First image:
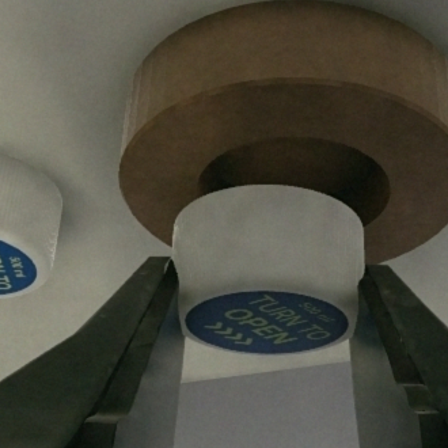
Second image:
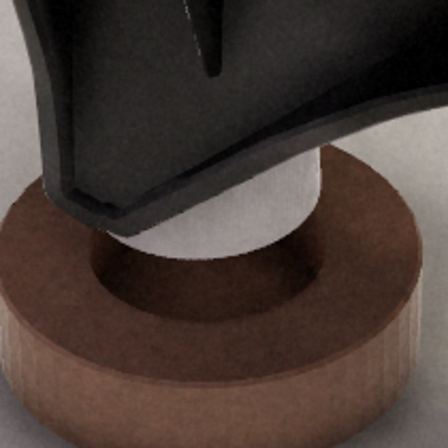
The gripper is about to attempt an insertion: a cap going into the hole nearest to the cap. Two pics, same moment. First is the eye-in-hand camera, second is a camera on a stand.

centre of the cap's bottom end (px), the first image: (268, 232)
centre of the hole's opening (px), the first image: (293, 195)
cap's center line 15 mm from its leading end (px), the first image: (266, 319)
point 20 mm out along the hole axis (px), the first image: (292, 306)
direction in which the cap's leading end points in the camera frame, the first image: [0.03, -0.89, 0.46]
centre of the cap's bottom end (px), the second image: (205, 190)
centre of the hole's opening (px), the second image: (206, 246)
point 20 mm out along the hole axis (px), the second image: (204, 123)
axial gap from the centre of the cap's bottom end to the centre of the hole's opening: 5.8 mm
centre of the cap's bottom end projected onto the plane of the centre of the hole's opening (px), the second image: (205, 225)
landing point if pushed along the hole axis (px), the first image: (268, 202)
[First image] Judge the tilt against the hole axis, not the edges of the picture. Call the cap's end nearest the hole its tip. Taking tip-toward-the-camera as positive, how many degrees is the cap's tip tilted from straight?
3 degrees
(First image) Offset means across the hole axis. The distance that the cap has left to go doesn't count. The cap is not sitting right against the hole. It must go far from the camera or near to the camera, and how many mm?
Near to the camera, by 2.2 mm.
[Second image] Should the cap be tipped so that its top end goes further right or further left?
right
